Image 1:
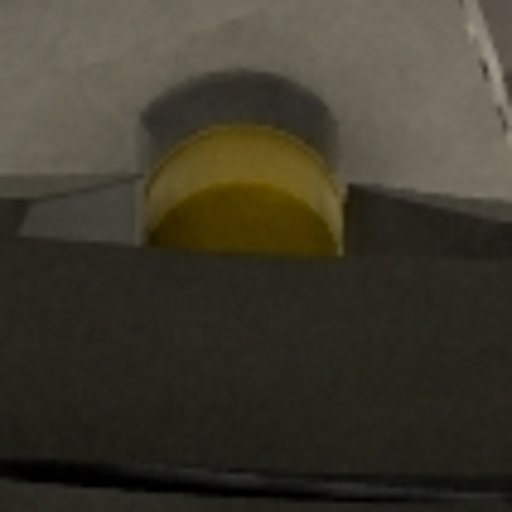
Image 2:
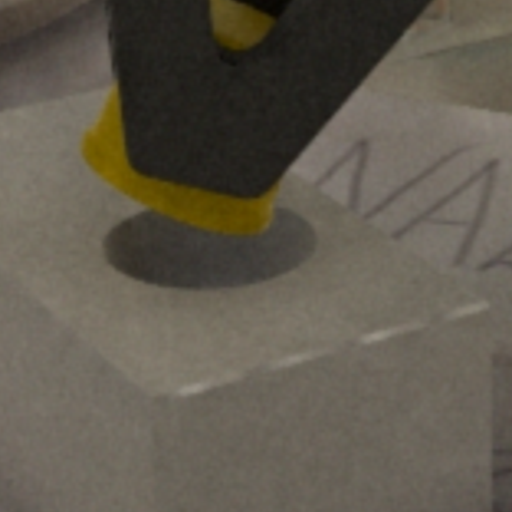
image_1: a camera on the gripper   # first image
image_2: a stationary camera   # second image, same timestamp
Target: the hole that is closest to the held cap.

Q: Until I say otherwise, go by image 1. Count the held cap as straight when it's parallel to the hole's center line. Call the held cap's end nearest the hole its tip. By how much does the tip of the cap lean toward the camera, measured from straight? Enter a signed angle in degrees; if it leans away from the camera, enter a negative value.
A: -26°

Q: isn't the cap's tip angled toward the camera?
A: no

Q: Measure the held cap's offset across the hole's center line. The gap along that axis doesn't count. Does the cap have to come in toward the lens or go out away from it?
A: in

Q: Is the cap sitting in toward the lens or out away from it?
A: out
